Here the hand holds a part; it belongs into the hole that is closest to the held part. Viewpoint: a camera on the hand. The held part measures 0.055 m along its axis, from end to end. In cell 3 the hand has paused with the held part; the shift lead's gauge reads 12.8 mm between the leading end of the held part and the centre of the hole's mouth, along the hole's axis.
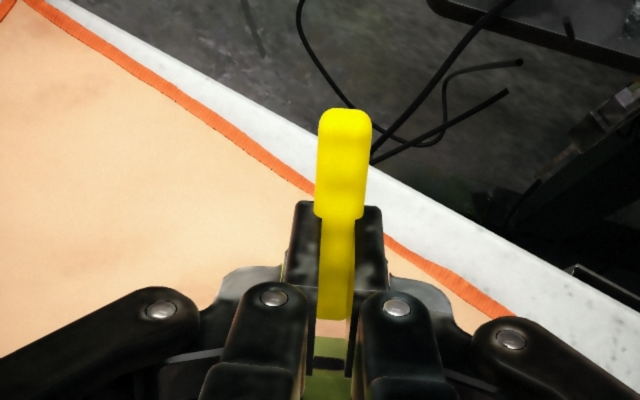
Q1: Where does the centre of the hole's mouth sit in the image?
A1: (324, 363)
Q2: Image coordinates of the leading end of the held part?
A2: (329, 313)
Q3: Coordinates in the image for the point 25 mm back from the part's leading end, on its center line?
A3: (336, 231)
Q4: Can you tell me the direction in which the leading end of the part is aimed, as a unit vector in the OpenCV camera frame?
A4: [-0.06, 0.86, 0.51]
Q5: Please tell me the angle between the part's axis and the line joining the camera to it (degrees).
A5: 49
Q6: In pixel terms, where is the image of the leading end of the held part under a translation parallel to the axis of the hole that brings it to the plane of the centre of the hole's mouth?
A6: (325, 363)
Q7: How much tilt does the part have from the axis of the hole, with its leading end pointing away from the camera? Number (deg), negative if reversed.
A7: 30
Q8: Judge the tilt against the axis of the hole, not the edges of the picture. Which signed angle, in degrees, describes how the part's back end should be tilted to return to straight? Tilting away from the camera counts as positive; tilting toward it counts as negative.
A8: +30°
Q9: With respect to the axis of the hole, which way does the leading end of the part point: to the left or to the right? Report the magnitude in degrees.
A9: 0 degrees
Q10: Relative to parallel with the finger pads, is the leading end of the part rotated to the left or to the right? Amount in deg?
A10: 0 degrees
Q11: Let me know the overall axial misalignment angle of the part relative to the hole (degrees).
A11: 30
